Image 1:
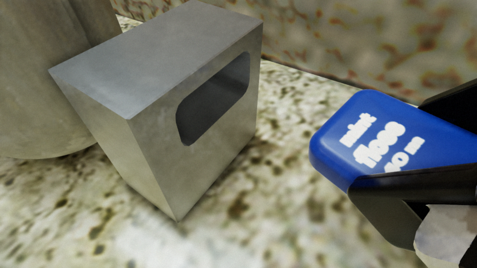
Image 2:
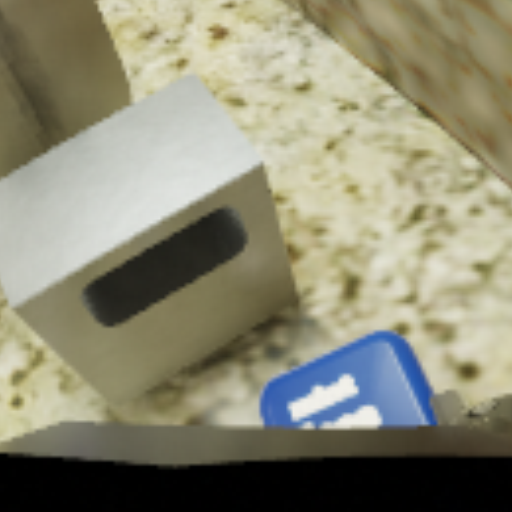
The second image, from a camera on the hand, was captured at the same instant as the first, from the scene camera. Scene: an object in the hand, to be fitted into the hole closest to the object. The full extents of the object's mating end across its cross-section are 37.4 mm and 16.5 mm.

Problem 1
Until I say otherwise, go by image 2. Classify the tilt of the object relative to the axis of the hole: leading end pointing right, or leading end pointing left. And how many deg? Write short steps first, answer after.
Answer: Leading end at (330, 361)
10 mm back along its center line: (345, 400)
If it were straight, that would be at (355, 395)
The difference has a component of 10.8 px left
At about 4.58 px/mm, that's 10.8 / 4.58 = 2.4 mm
Its tail end leans asin(2.4 / 10) = 14° that way, so its leading end points right
So: 14 degrees right
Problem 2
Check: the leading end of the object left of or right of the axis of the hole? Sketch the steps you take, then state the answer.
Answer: Leading end at (330, 361), hole at (167, 268)
Gap along the axis ≈ 38.1 mm
Pushed straight in, it lands at (248, 243)
Its miss has a component of 82.3 px right
Scale that way ≈ 4.13 px/mm
Offset = 82.3 / 4.13 = 19.9 mm
So: Right
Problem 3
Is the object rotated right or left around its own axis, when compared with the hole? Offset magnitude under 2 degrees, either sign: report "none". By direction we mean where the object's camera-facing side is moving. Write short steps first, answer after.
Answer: Across its leading end, its midline runs from (269, 388) to (393, 332)
Matched to the hole, that would run from (265, 383) to (395, 338)
So it's rolled about 13° left
So: Left
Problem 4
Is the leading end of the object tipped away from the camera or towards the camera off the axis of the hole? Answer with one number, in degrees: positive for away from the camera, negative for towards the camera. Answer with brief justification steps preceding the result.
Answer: If it were straight, the object would be seen about 69° from end-on
It's seen about 65° from end-on
Its tail end leans 69 - 65 = 4° towards the camera, so its leading end points away from the camera
So: +4
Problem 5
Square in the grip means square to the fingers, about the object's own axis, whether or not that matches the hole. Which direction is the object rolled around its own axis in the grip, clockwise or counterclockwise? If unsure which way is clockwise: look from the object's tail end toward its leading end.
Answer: Counterclockwise
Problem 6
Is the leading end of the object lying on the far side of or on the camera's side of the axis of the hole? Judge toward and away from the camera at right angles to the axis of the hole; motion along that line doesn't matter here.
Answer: Far side
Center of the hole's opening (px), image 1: (218, 97)
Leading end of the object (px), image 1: (332, 121)
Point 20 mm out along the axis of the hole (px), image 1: (265, 119)
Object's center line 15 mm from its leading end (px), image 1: (368, 143)
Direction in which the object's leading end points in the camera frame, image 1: [-0.66, -0.54, 0.52]
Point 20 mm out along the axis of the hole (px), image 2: (205, 332)
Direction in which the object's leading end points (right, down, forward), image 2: [-0.29, -0.78, 0.55]
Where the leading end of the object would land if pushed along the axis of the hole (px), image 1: (248, 86)
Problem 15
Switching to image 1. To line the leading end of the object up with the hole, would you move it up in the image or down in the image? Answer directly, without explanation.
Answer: Down
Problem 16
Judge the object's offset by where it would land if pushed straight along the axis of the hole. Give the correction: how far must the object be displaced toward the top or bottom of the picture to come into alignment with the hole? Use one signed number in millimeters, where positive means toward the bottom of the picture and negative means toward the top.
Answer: +8.9 mm
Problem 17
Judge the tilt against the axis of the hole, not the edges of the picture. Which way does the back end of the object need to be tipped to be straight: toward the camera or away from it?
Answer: The back end needs to be tipped away from the camera.
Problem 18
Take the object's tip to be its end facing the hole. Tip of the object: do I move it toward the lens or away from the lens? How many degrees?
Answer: Toward the lens, 11°
